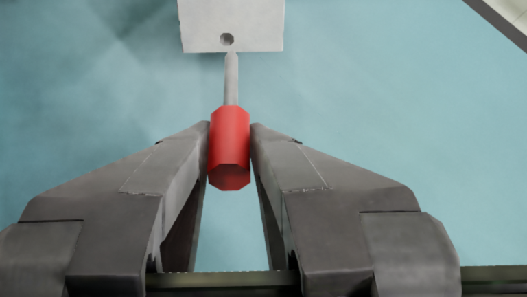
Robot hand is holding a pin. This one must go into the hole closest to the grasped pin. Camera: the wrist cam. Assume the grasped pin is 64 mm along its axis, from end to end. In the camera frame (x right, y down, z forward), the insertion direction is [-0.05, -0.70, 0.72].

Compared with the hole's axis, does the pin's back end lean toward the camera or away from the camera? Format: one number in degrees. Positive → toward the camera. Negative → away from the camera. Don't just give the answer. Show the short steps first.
If it were straight, the pin would be seen about 33° from end-on
It's seen about 36° from end-on
Its back end leans 36 - 33 = 3° away from the camera, so its leading end points toward the camera
Final answer: -3

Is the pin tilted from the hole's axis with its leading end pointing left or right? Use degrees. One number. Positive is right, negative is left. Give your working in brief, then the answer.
Leading end at (231, 52)
50 mm back along its center line: (229, 144)
If it were straight, that would be at (231, 139)
The difference has a component of 1.7 px left
At about 3.11 px/mm, that's 1.7 / 3.11 = 0.5 mm
Its back end leans asin(0.5 / 50) = 1° that way, so its leading end points right
Final answer: +1

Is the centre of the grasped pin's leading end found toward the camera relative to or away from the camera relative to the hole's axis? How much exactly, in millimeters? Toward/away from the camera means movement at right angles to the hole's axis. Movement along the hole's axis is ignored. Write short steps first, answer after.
Leading end at (231, 52), hole at (226, 39)
Gap along the axis ≈ 21.9 mm
Pushed straight in, it lands at (231, 23)
Its miss has a component of 16.1 px toward the camera
Scale that way ≈ 2.05 px/mm
Offset = 16.1 / 2.05 = 7.9 mm
Final answer: Toward, 7.9 mm
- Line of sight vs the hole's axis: 32 degrees
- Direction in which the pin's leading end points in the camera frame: [-0.03, -0.73, 0.68]
